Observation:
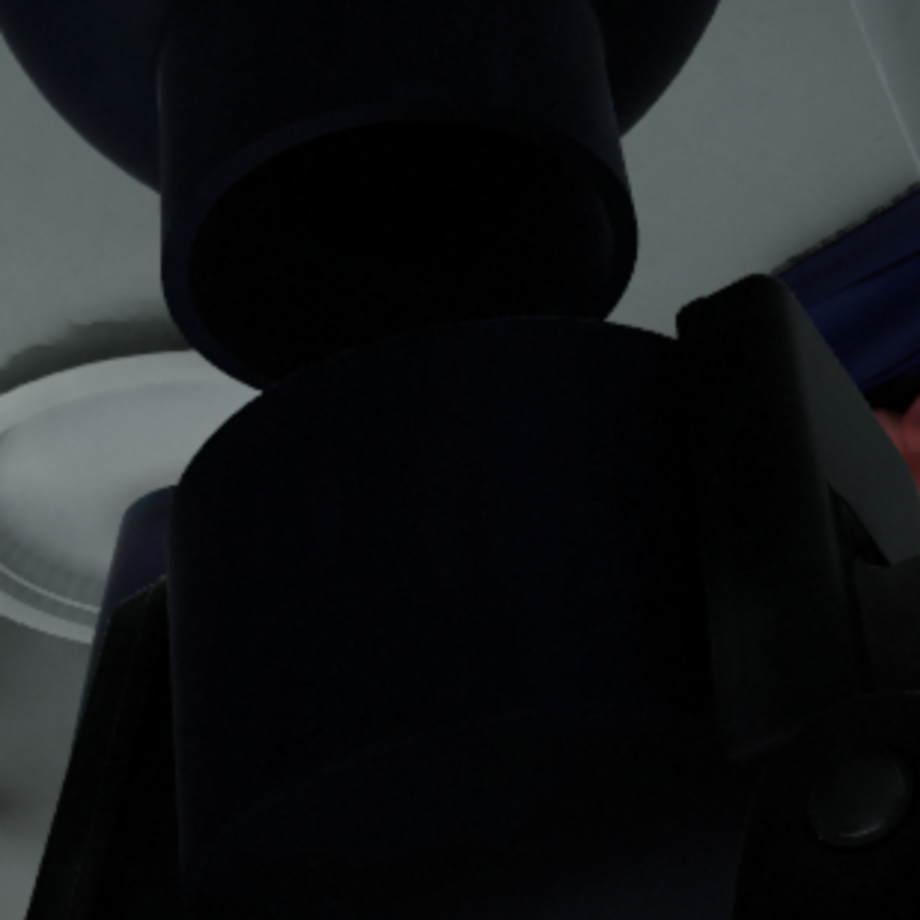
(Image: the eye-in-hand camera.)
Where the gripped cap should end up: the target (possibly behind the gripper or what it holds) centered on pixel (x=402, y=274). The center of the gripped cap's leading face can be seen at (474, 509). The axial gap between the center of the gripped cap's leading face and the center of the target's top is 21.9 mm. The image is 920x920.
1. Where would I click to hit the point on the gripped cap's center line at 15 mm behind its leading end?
(508, 703)
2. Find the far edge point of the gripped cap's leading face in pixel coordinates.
(489, 654)
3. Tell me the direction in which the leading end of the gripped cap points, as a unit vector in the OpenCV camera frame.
[-0.13, -0.80, 0.58]
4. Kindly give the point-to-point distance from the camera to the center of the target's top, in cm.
13.2 cm
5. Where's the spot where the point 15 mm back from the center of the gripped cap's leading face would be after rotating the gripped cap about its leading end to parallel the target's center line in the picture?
(500, 707)
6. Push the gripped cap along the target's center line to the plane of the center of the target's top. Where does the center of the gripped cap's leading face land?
(442, 264)
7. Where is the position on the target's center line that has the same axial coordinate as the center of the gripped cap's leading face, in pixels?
(429, 519)
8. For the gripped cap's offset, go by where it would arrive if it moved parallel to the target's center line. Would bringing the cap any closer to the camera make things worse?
Yes
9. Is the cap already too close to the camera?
Yes
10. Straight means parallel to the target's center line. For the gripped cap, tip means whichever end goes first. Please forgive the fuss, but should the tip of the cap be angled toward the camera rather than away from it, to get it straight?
Yes
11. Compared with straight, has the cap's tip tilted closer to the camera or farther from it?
Farther from the camera.
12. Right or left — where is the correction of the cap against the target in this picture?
Left
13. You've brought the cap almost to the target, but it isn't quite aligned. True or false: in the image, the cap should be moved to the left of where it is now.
True
